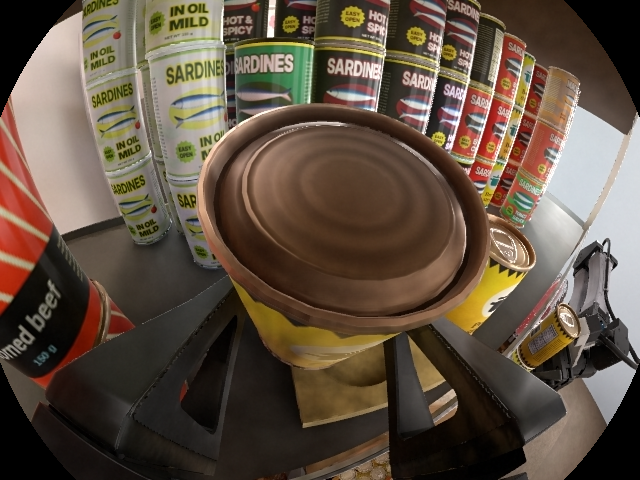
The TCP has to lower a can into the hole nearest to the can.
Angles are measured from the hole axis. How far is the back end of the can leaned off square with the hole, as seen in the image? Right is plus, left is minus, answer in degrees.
7°

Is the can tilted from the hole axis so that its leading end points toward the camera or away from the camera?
Away
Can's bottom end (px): [311, 314]
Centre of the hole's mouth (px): [360, 339]
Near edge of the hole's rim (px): [349, 385]
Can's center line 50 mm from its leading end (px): [327, 267]
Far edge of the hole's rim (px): [367, 300]
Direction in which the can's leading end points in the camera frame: [-0.13, 0.56, 0.82]
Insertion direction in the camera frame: [-0.07, 0.75, 0.65]
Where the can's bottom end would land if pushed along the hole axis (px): [310, 331]
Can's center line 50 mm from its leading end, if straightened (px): [317, 235]
